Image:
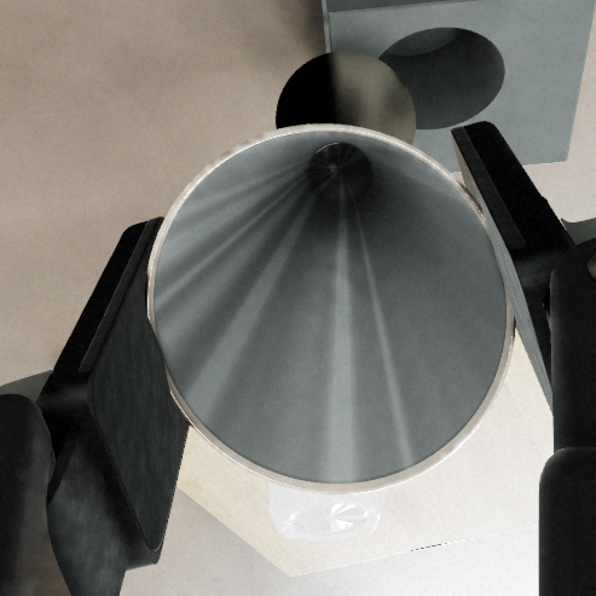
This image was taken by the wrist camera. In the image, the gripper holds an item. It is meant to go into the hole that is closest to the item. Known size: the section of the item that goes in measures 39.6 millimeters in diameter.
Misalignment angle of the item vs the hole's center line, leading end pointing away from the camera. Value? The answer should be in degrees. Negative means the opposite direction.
35
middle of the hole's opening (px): (436, 81)
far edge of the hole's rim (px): (444, 128)
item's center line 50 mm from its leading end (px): (340, 168)
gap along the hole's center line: 14.2 mm
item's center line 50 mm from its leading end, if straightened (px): (367, 281)
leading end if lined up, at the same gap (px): (446, 115)
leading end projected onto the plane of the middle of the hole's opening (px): (340, 86)
